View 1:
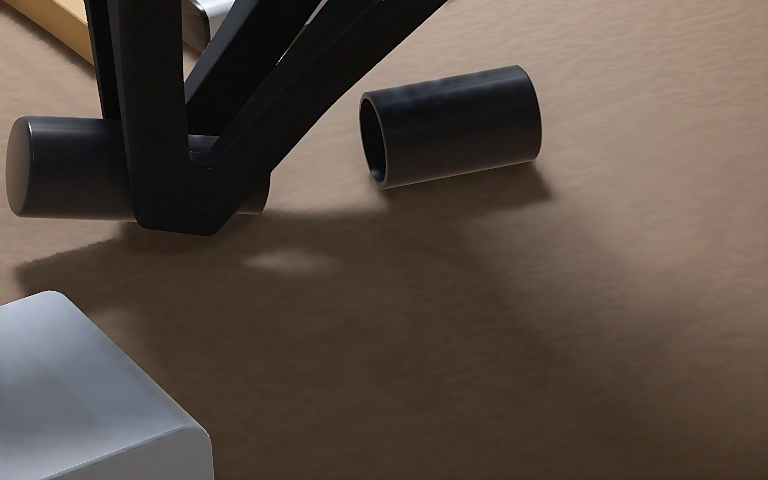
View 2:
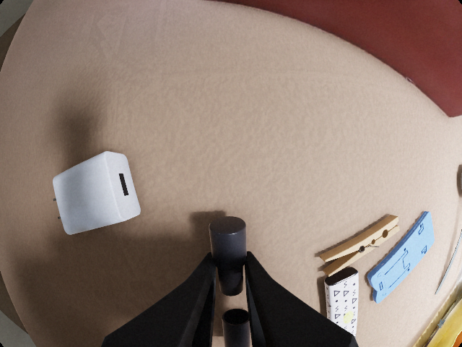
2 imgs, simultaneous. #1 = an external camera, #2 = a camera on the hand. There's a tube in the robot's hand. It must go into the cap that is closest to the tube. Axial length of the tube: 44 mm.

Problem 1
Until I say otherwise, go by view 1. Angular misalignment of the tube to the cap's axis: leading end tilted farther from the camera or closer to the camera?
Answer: Farther

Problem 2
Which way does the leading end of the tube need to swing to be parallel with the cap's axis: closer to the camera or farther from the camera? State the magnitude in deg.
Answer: 8° closer

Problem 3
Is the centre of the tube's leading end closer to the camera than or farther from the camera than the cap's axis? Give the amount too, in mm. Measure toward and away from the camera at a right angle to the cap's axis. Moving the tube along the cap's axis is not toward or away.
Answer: 1.0 mm closer

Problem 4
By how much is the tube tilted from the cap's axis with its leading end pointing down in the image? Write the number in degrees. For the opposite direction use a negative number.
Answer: 12

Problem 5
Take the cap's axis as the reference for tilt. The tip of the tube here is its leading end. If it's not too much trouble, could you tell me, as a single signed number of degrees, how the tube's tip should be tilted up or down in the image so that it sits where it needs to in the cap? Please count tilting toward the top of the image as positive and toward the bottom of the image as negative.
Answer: +12°

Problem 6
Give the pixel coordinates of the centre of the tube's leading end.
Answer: (258, 176)

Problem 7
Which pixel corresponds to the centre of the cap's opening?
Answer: (372, 140)

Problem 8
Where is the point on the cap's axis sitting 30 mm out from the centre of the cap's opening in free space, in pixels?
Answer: (210, 171)

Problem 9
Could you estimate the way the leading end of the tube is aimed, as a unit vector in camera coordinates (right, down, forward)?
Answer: [0.93, 0.03, 0.36]

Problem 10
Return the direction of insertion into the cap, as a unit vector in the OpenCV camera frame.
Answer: [0.95, -0.19, 0.24]

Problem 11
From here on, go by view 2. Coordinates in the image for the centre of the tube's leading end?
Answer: (231, 287)

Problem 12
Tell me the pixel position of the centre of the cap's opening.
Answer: (236, 316)

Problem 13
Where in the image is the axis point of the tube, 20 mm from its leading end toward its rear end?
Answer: (229, 262)

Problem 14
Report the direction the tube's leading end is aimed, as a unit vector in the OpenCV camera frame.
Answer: [0.04, 0.97, 0.24]

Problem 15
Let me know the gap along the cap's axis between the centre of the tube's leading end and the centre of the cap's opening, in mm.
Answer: 21.9

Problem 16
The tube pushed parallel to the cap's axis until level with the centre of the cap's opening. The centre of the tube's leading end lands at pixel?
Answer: (232, 315)

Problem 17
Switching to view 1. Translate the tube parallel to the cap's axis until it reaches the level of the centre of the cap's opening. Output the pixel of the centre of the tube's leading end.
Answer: (376, 153)
